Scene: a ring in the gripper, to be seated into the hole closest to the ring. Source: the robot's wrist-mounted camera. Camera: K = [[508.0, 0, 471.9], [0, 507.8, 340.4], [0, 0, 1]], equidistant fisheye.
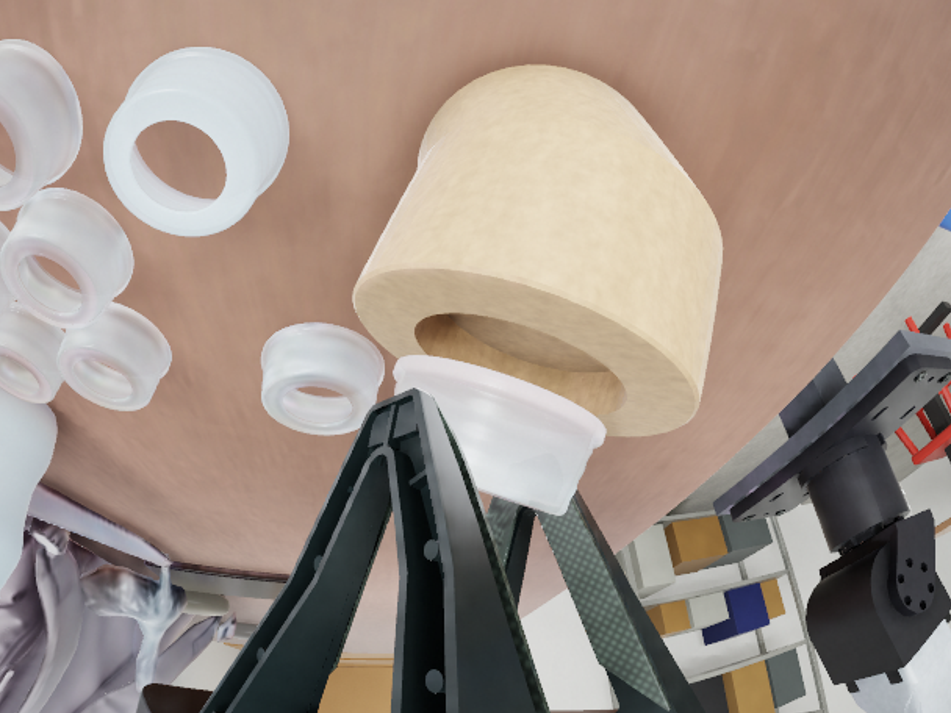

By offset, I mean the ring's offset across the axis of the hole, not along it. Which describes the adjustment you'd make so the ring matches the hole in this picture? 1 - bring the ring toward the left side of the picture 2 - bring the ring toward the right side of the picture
2

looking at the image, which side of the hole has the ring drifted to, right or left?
left

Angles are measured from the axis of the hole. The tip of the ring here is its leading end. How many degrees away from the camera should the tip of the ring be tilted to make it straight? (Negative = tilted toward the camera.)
4.1°

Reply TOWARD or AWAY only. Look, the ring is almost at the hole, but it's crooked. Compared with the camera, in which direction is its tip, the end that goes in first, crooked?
TOWARD

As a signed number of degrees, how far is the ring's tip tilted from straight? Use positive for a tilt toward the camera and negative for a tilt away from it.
+4.1°
